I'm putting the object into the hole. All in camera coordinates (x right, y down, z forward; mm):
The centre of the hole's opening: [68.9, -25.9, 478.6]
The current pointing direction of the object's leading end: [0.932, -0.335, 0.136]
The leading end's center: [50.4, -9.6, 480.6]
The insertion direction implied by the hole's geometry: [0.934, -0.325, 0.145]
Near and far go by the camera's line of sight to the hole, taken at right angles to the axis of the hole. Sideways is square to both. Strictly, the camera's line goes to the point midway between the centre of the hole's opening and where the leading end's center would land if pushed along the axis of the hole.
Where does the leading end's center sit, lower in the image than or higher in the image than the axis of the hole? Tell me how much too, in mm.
Lower, 9 mm
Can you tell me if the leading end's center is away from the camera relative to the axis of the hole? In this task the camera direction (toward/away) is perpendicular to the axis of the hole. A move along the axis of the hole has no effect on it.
Yes
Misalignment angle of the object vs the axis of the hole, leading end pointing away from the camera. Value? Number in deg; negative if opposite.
-1
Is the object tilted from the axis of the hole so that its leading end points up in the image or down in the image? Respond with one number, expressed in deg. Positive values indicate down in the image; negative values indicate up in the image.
-1
